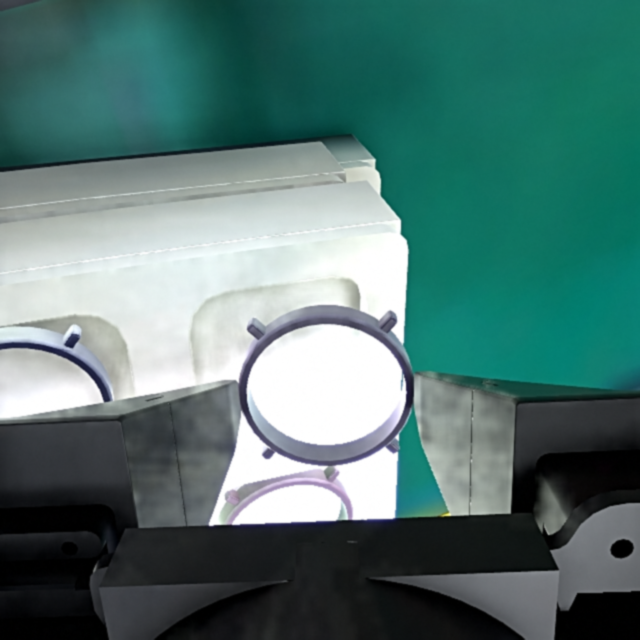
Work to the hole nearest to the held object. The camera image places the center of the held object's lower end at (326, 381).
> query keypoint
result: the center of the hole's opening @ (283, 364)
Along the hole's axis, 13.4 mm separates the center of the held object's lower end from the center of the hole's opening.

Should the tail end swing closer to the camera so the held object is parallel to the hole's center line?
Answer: no
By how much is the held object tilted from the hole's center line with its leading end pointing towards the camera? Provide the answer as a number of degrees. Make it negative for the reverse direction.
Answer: -11
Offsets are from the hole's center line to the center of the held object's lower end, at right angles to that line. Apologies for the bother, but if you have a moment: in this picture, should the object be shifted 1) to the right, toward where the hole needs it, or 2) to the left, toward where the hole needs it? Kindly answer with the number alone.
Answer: 2
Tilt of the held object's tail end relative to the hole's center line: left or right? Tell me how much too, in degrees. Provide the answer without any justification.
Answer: 14° left
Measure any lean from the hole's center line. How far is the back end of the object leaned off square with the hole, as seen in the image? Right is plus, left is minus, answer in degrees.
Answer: -14°
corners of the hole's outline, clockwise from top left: (183, 296), (370, 269), (365, 419), (202, 451)
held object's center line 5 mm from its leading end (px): (326, 391)
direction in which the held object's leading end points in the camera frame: [0.01, -0.43, 0.90]
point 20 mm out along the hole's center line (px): (301, 407)
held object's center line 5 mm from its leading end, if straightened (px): (331, 392)
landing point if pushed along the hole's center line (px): (312, 354)
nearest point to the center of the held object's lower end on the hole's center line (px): (295, 392)
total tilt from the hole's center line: 18°
